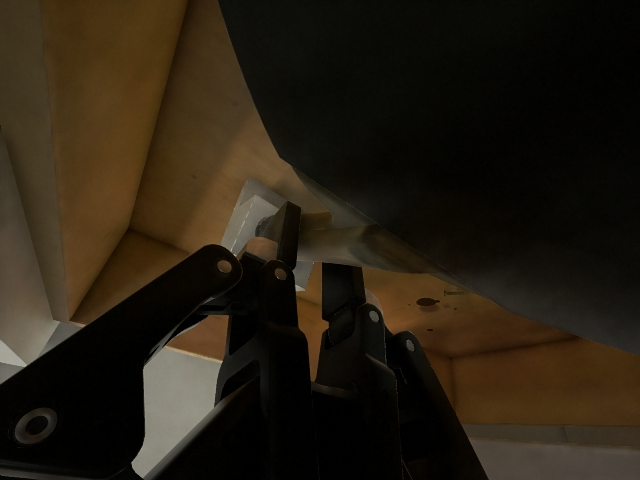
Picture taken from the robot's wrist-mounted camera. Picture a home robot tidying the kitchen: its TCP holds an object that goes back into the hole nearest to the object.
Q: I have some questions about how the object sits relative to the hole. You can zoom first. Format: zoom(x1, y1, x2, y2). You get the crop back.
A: zoom(130, 10, 440, 320)
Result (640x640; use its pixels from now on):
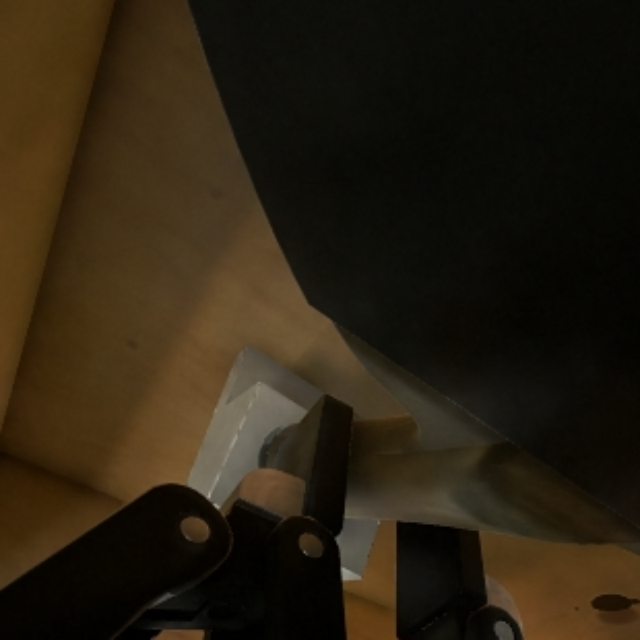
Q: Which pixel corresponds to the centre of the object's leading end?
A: (320, 470)
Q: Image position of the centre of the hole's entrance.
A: (312, 473)
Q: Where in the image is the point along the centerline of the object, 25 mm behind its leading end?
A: (360, 471)
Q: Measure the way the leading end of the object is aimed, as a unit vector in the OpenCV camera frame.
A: [-0.49, -0.01, 0.87]
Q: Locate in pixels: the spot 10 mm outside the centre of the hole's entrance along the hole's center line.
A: (330, 466)
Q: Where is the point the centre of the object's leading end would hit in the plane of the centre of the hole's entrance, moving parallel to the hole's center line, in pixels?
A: (312, 473)
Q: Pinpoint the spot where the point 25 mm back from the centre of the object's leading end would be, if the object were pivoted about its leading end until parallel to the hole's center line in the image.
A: (371, 451)
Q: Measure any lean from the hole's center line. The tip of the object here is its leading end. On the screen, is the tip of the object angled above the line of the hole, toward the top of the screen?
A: Yes
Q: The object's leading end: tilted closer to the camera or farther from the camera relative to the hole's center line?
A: Farther
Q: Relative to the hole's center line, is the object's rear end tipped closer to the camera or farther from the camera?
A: Closer
